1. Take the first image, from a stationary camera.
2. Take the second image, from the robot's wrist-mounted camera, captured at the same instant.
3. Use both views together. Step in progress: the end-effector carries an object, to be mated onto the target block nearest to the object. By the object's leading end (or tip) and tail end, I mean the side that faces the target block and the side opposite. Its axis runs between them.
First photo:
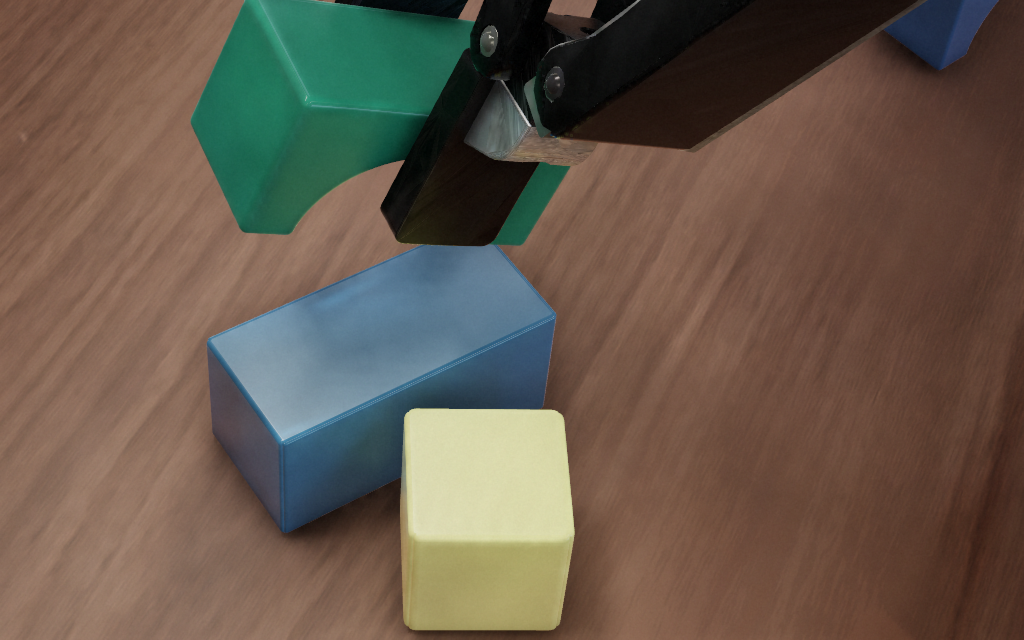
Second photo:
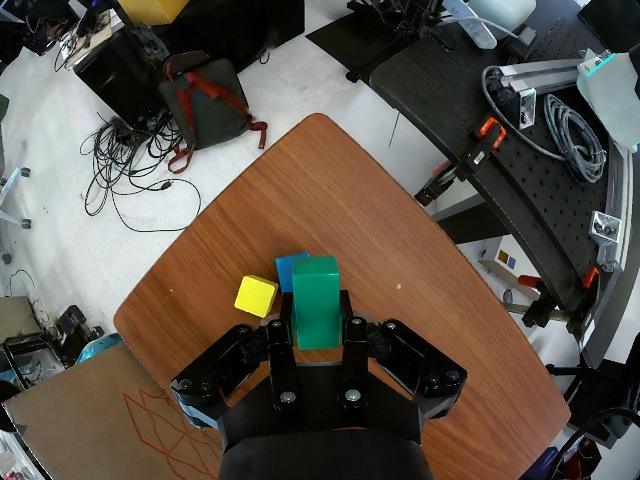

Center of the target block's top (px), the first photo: (383, 326)
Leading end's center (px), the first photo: (359, 187)
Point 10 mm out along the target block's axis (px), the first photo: (385, 291)
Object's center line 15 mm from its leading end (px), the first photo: (393, 125)
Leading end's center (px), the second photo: (316, 293)
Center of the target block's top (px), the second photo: (299, 290)
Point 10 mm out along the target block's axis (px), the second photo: (298, 291)
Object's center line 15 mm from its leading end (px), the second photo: (316, 303)
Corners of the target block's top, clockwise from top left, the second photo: (274, 258), (308, 251), (323, 322), (289, 328)
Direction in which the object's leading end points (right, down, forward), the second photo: [-0.03, -0.32, 0.95]
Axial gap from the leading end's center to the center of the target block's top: 24 mm
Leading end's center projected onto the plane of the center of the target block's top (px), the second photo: (315, 290)
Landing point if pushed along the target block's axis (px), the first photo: (357, 273)
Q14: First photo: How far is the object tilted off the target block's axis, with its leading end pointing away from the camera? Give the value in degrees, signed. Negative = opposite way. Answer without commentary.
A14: -9.5
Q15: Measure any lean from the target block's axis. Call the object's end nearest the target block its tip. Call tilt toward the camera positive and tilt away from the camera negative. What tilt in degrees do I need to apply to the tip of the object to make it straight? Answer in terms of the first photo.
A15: -9.5°
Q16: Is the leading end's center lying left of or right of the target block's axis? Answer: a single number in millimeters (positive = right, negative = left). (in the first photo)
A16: -5
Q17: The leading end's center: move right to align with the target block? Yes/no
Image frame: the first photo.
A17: Yes
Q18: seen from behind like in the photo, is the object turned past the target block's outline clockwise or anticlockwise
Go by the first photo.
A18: clockwise
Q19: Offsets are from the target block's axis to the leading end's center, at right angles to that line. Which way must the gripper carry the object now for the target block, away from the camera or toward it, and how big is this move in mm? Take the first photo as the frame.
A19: Toward the camera, 13 mm.
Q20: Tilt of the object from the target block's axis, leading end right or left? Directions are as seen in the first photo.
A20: Left
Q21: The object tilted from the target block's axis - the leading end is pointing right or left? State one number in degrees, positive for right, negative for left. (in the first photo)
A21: -22.1
